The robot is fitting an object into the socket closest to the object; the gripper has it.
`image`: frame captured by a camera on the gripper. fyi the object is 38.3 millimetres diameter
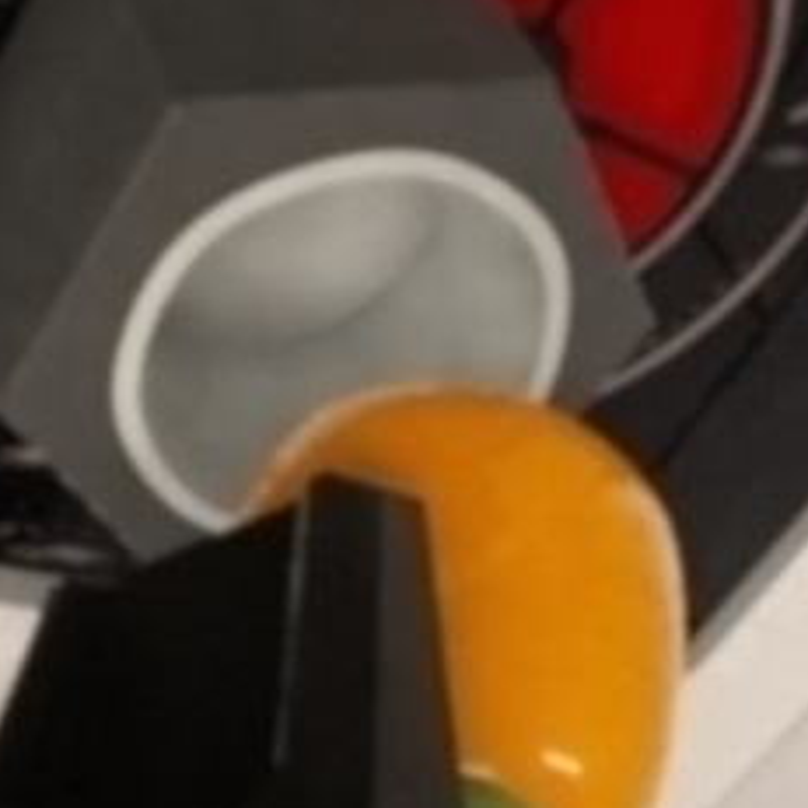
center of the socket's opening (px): [350, 366]
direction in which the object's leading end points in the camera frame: [0.11, -0.85, 0.52]
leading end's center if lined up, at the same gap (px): [432, 534]
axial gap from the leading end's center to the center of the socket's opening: 22 mm
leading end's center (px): [466, 498]

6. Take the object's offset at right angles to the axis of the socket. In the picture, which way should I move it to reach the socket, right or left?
left

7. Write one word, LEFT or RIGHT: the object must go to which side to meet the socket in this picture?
LEFT

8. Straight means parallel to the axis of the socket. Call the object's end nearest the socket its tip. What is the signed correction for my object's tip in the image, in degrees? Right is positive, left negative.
-28°

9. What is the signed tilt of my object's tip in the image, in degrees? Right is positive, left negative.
28°
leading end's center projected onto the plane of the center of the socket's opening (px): [380, 332]

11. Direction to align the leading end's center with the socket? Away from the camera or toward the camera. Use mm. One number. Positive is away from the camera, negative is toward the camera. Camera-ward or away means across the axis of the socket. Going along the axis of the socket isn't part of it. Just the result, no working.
2

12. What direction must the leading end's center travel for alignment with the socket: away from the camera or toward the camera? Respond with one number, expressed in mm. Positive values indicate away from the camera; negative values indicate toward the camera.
2
